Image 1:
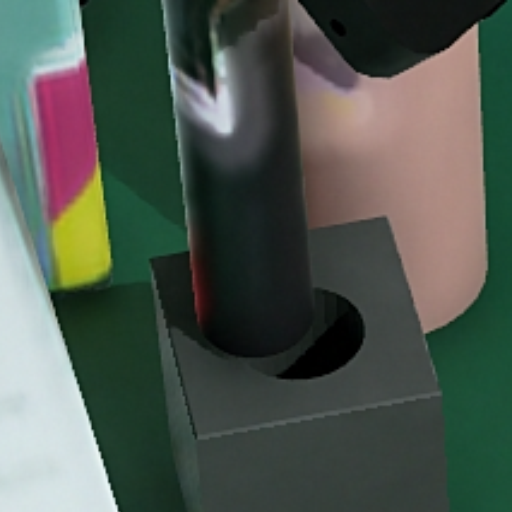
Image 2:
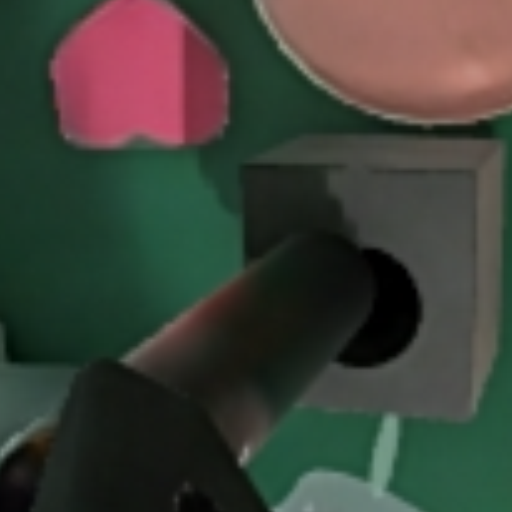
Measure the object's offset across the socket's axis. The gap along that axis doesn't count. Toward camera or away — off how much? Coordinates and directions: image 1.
3.0 mm away from the camera.
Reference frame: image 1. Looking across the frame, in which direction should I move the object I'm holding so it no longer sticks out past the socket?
To the right.
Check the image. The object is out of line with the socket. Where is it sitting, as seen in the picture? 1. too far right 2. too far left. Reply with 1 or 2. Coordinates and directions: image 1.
2
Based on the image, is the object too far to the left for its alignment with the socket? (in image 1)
Yes
